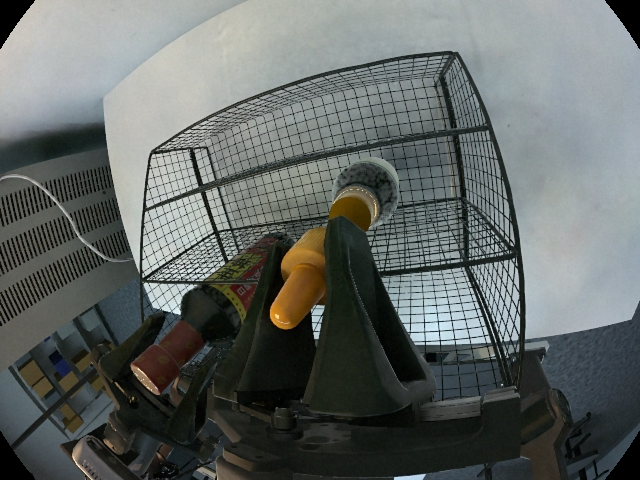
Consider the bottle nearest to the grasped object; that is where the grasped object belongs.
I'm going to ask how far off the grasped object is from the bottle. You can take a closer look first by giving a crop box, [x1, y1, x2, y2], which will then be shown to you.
[210, 160, 390, 340]
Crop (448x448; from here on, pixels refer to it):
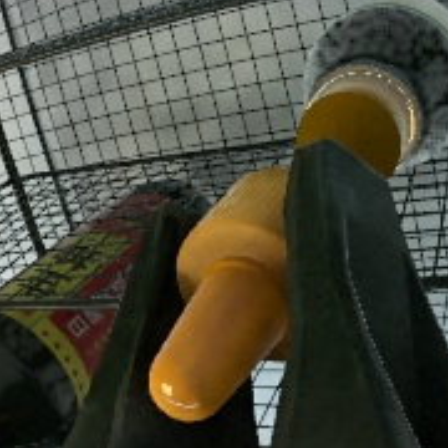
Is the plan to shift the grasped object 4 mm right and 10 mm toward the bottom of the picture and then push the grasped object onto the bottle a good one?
Not yet. That move goes the wrong way. Swing the grasped object's rear end 6 deg right and 7 deg toward the top of the picture, pivoting on its leading end. Shift the grasped object 4 mm right and 10 mm toward the top of the picture. Then push it straight on.
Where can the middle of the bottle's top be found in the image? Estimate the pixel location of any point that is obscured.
(348, 144)
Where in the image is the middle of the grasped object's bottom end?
(292, 239)
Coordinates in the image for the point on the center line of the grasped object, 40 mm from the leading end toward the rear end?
(192, 377)
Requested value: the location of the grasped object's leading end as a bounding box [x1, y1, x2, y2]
[221, 166, 370, 305]
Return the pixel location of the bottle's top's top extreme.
(349, 91)
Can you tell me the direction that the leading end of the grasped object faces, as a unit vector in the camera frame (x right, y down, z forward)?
[0.39, -0.46, 0.80]
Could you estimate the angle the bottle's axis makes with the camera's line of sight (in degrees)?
20 deg
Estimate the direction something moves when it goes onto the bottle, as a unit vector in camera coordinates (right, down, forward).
[0.29, -0.36, 0.89]
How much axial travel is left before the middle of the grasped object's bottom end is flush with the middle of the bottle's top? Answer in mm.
34 mm
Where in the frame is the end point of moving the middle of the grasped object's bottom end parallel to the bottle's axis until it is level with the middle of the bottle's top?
(330, 181)
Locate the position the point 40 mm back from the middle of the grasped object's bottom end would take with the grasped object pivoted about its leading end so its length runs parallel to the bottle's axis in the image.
(215, 357)
